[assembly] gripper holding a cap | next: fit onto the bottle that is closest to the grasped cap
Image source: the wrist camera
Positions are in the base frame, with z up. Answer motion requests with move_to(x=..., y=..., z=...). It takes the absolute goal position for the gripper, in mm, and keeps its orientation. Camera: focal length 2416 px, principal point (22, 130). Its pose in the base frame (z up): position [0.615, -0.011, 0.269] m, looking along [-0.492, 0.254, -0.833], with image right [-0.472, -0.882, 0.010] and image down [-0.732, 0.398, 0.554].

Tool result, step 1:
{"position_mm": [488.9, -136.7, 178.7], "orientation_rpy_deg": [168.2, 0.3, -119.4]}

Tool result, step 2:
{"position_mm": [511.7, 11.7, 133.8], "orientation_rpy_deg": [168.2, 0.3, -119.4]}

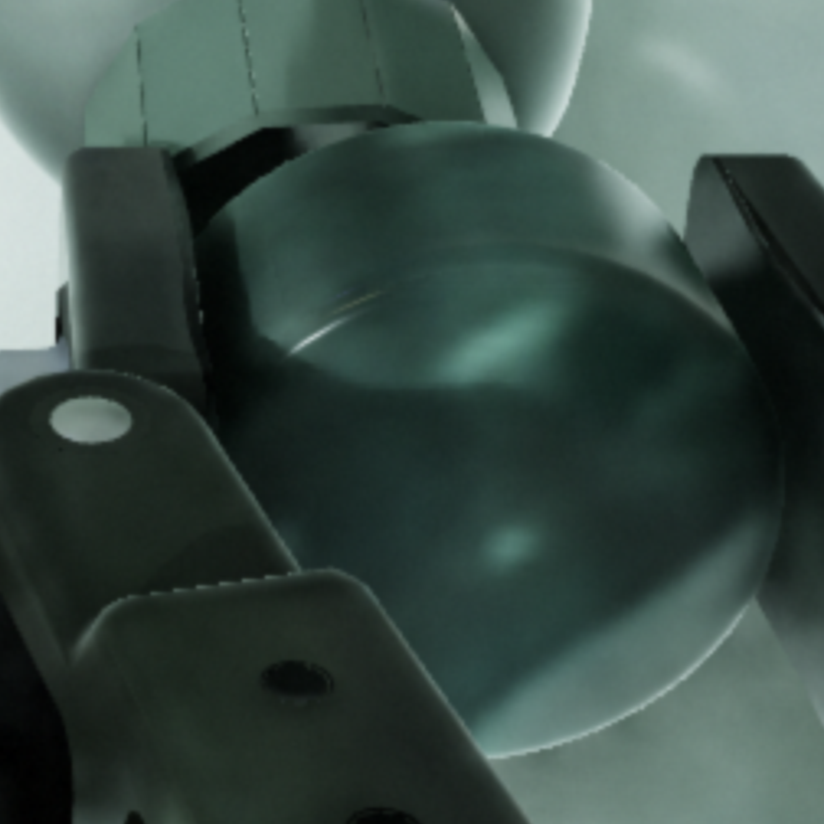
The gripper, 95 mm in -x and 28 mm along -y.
move_to(x=416.7, y=-16.3, z=133.8)
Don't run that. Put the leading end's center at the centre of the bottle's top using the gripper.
move_to(x=515.1, y=17.4, z=128.1)
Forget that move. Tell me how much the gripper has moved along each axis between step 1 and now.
[22.8, 148.4, -44.9]
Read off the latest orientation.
[168.2, 0.3, -119.4]
